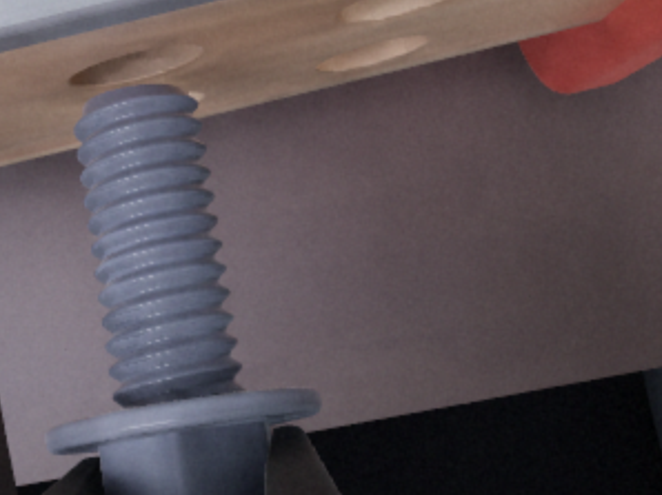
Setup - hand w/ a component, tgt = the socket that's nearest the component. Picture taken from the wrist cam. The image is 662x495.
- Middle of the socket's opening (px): [135, 66]
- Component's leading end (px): [137, 99]
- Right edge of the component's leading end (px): [194, 90]
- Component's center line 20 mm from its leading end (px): [161, 257]
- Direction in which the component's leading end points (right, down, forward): [-0.15, -0.97, 0.17]
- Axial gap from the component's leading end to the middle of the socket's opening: 4.9 mm
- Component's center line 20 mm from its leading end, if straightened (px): [174, 256]
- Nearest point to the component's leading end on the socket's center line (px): [144, 103]
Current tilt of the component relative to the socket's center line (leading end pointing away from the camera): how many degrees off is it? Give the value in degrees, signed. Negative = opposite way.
+7
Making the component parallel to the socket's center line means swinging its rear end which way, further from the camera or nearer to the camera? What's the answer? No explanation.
Further
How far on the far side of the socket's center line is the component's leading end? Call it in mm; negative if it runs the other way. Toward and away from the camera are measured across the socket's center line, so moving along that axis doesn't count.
-3.9
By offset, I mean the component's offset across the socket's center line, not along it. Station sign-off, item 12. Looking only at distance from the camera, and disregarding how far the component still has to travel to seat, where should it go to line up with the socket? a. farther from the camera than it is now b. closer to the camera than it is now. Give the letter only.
a
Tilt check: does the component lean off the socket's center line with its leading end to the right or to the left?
Right
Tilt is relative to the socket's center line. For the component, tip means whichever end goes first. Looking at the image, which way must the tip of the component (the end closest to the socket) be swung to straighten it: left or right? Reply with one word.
left
